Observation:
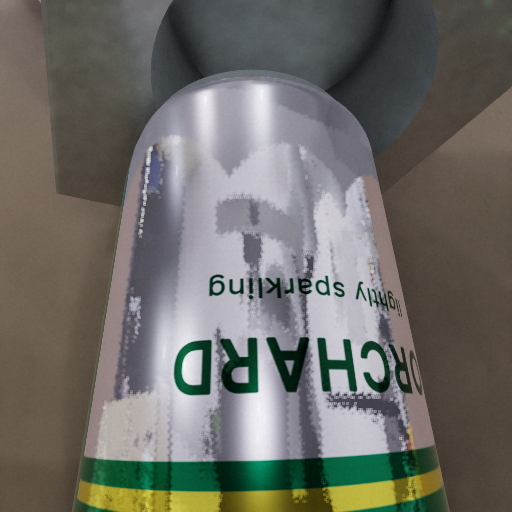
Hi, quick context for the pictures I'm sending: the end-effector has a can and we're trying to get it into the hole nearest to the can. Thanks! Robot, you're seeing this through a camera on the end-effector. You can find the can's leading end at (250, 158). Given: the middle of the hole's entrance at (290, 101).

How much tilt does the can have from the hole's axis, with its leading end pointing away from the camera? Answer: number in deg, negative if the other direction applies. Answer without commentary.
-3
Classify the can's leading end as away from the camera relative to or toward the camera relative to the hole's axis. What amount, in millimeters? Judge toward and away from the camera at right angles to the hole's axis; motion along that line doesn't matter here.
11.8 mm away
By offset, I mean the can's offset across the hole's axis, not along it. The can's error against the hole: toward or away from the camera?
Away
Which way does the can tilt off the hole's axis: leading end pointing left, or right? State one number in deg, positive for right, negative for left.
+1
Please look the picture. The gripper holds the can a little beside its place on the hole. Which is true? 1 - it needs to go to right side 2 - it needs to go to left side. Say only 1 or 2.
1
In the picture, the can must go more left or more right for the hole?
More right
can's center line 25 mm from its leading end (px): (253, 253)
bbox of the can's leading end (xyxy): [146, 66, 354, 212]
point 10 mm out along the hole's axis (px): (294, 135)
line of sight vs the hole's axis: 39°
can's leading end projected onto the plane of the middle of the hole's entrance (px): (250, 147)
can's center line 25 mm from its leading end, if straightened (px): (253, 250)
